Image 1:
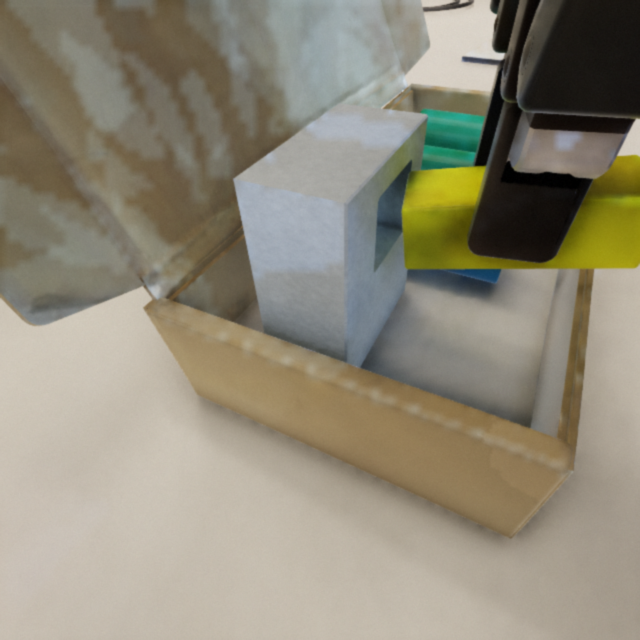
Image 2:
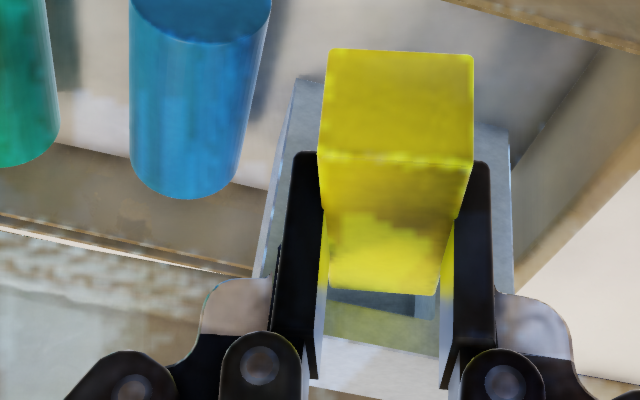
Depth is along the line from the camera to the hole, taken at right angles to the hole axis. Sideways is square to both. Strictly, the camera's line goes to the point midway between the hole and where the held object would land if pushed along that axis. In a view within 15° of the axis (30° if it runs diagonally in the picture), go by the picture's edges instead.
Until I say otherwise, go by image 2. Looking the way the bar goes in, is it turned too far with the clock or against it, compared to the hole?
Against it
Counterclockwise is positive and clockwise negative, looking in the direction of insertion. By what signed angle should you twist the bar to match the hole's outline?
-2°
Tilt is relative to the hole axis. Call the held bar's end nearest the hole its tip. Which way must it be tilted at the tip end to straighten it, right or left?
left
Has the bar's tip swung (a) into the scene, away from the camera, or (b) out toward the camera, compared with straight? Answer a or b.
a
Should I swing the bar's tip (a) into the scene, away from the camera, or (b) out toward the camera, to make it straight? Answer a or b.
b
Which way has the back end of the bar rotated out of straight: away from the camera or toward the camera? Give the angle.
Toward the camera, 13°
